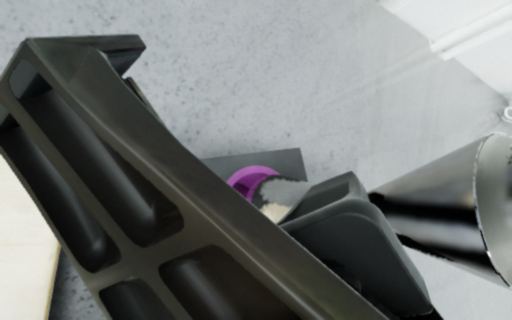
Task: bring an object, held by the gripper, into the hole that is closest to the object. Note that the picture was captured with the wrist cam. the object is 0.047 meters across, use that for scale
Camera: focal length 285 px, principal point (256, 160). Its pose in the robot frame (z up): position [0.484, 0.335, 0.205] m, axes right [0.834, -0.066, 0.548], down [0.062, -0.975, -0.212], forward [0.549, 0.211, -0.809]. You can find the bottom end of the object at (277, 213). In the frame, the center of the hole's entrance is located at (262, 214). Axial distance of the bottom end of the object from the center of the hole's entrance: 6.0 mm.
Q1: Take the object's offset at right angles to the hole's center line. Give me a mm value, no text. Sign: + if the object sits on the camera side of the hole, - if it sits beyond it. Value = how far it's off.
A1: -7.2
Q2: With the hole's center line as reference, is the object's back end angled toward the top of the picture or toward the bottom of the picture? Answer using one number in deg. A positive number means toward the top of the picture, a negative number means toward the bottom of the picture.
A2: -2.5
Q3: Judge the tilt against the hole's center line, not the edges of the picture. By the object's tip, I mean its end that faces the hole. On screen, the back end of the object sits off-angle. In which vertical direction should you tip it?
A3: Up
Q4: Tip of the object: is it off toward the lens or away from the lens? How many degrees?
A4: Away from the lens, 4.6°
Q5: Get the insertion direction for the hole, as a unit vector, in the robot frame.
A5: [0.00, 0.00, -1.00]
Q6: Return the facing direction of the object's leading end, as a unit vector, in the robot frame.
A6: [0.08, 0.05, -1.00]
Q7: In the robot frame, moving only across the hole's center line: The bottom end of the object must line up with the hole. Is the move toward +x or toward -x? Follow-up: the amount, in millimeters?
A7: 7.2 mm -x
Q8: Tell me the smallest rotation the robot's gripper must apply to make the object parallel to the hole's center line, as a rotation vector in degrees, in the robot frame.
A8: [-3, 4, 0]
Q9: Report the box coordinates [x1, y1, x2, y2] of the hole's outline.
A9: [223, 172, 294, 260]
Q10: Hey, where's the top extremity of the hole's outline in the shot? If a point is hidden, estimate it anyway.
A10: (257, 172)
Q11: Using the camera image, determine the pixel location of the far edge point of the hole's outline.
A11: (294, 211)
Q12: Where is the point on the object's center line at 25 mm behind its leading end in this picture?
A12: (303, 212)
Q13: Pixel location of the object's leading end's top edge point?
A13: (274, 174)
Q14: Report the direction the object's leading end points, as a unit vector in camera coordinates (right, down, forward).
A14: [-0.48, 0.17, 0.86]
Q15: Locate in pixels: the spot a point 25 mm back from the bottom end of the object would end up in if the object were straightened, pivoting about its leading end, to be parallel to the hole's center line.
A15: (306, 210)
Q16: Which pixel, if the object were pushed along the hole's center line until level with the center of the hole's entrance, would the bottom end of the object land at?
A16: (271, 213)
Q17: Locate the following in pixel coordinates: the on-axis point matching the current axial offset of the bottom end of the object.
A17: (267, 214)
